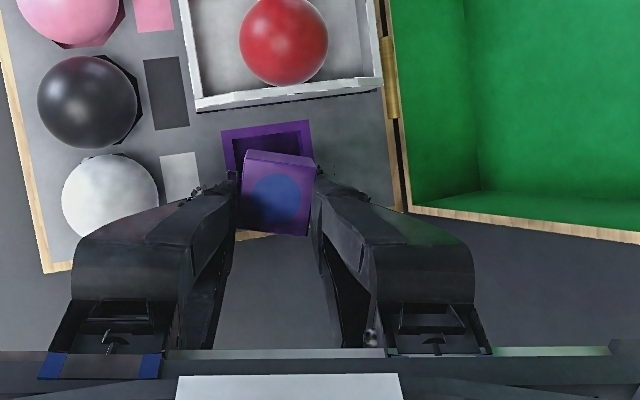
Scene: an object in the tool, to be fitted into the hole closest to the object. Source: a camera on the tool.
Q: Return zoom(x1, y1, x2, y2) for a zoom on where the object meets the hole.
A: zoom(190, 110, 350, 270)
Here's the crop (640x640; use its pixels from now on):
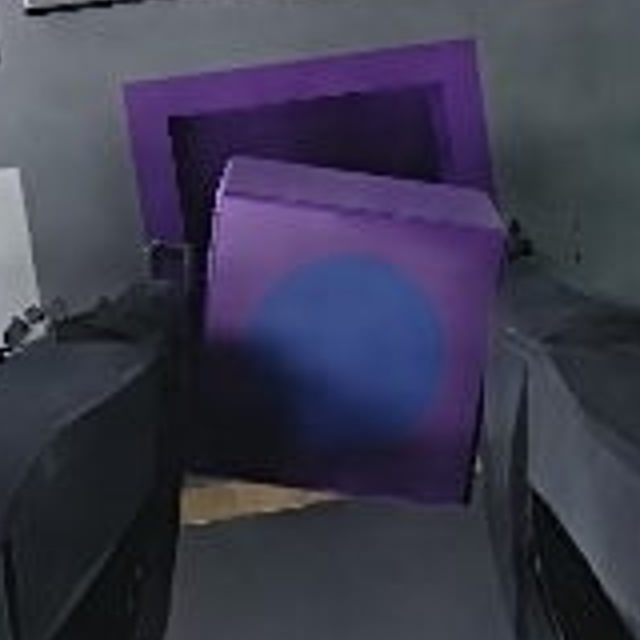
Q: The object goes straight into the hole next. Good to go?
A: No. Swing the object's tail end 7 degrees right and 6 degrees toward the top of the picture, pivoting on its leading end. Turn it 15 degrees counterclockwise, as seen from its tail end. Move the object 5 mm toward the top of the picture. Then guide it straight in.
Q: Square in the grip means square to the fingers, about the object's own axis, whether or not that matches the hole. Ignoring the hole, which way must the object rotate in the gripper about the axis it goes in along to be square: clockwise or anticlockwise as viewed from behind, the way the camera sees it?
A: anticlockwise
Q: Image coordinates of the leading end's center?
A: (343, 300)
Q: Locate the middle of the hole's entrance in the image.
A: (325, 237)
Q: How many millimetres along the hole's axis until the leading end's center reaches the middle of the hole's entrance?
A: Hard to tell from nearly end-on: roughly 1 to 22 mm. A side view would help.
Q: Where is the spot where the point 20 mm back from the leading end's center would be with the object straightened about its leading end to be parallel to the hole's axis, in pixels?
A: (376, 319)
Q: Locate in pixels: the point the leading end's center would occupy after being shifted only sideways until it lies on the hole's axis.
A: (345, 244)
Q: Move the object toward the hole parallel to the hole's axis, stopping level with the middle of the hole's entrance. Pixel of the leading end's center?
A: (323, 289)
